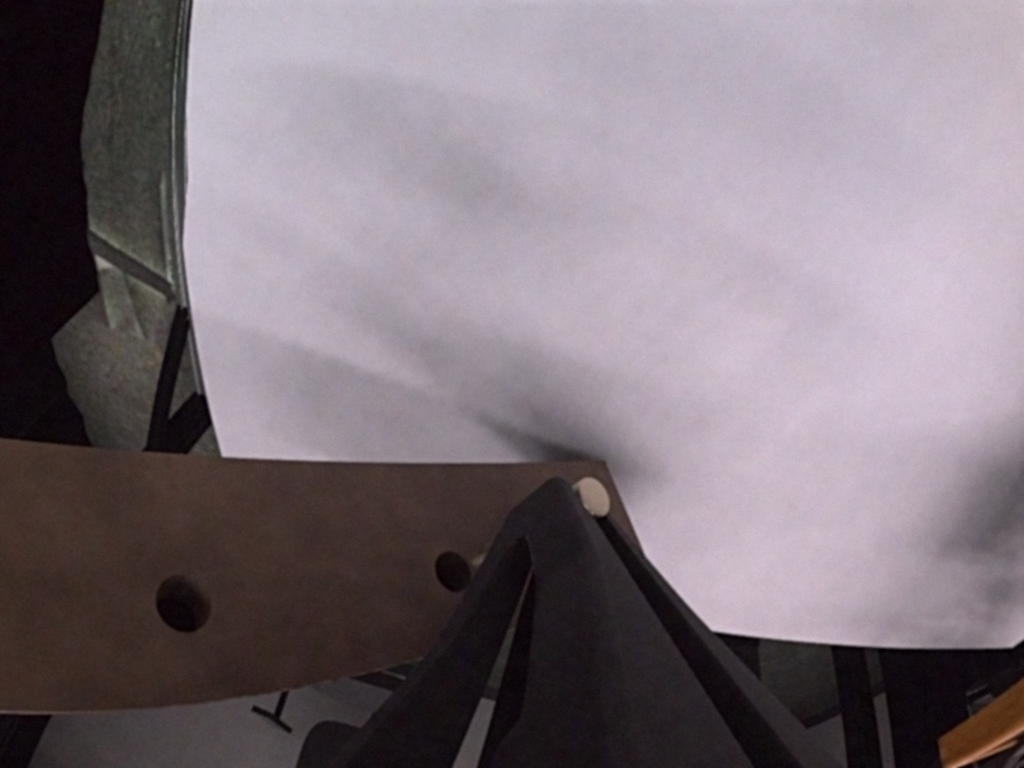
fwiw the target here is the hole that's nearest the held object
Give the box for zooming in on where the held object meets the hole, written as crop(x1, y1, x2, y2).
crop(410, 520, 510, 620)
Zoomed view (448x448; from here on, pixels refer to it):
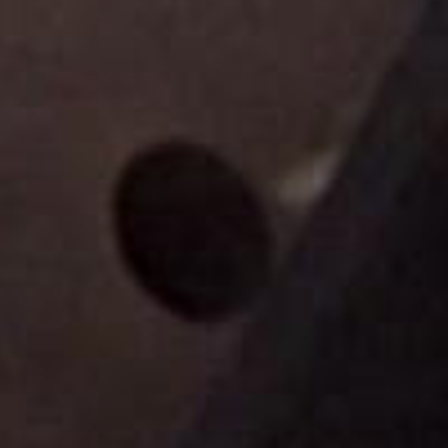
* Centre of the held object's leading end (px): (303, 172)
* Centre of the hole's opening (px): (193, 231)
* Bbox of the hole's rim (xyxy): [111, 138, 272, 325]
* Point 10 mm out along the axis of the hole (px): (299, 179)
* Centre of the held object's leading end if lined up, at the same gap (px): (300, 179)
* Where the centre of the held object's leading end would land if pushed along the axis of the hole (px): (197, 224)
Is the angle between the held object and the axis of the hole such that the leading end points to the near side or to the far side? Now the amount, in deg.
Far side, 5 deg
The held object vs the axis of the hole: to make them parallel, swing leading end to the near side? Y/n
Yes
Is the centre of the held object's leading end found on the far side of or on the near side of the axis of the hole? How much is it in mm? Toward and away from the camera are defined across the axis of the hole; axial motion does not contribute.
0 mm
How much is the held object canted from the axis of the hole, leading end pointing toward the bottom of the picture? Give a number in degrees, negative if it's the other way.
0
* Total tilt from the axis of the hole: 5 deg
